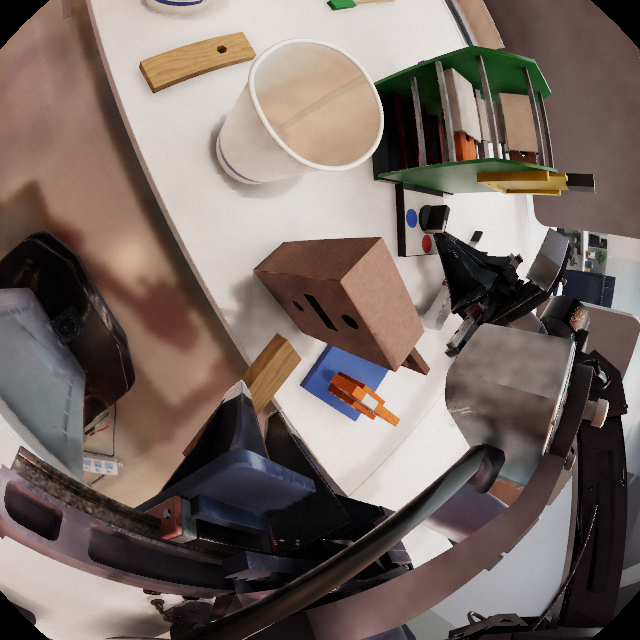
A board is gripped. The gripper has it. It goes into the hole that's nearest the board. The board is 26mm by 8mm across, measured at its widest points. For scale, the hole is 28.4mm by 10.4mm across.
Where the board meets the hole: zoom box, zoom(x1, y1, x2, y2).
zoom(200, 280, 370, 450)
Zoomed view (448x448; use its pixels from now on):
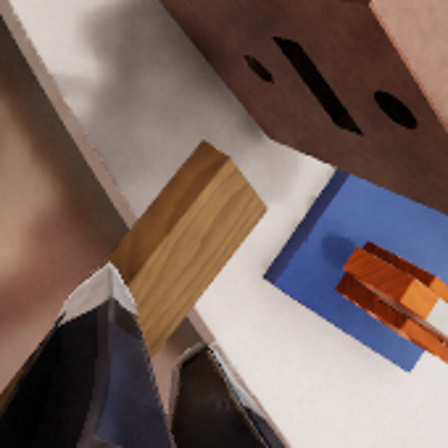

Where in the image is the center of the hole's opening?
(318, 87)

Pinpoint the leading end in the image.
(238, 175)

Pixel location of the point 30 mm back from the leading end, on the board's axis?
(146, 291)

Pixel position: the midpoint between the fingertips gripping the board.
(141, 328)

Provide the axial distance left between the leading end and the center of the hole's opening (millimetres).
25.7 mm

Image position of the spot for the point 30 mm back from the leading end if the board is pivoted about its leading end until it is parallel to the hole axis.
(138, 283)

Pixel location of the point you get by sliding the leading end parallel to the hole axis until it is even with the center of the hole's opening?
(319, 88)

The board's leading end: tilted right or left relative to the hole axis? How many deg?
left, 4 degrees

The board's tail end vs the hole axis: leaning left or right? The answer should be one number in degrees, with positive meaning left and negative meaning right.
-4

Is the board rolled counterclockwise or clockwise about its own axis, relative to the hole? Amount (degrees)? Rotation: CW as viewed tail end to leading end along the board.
clockwise, 26 degrees

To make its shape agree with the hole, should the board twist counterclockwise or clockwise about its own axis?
counterclockwise

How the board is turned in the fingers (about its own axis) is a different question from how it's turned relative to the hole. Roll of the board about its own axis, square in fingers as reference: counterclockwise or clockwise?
clockwise

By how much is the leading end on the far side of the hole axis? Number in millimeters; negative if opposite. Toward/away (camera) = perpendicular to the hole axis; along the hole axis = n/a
0.5
